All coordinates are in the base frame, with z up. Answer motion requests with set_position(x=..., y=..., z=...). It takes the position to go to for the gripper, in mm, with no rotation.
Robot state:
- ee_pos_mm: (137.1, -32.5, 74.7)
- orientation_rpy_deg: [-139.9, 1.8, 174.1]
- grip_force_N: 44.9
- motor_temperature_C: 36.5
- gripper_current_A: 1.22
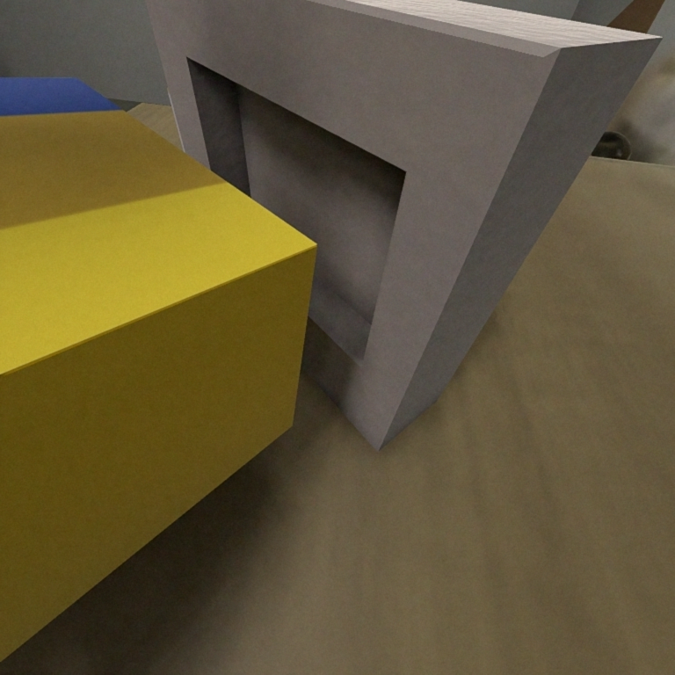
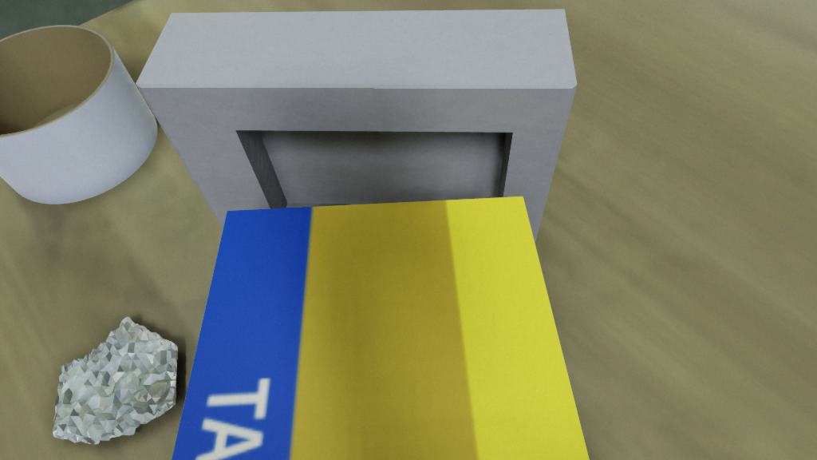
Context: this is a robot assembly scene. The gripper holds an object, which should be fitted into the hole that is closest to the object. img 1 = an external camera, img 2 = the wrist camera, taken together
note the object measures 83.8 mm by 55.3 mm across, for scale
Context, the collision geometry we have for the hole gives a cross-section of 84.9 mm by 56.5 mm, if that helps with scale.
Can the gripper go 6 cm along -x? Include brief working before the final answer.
Now at (137.1, -32.5, 74.7)
Move by (-60.0, 0.0, 0.0)
x: 137.1 - 60.0 = 77.1
y: -32.5 + 0.0 = -32.5
z: 74.7 + 0.0 = 74.7
Final answer: set_position(x=77.1, y=-32.5, z=74.7)
